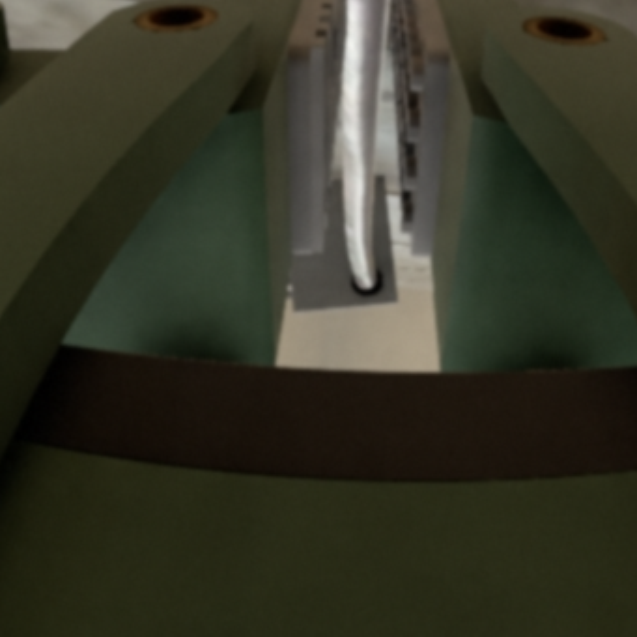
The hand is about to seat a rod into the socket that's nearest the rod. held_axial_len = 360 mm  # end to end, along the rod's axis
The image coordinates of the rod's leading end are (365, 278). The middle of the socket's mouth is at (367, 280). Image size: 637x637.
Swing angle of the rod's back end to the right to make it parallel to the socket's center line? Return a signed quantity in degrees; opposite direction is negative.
-1
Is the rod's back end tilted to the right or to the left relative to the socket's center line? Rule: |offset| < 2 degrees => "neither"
neither
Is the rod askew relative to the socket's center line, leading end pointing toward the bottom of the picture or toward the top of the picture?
Down
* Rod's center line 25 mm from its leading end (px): (366, 263)
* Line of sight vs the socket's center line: 4 degrees
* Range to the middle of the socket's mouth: 32.5 cm
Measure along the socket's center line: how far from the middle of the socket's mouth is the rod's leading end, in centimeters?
Hard to tell from nearly end-on: roughly 0.00 to 2.50 cm. A side view would help.
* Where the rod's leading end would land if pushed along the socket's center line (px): (366, 278)
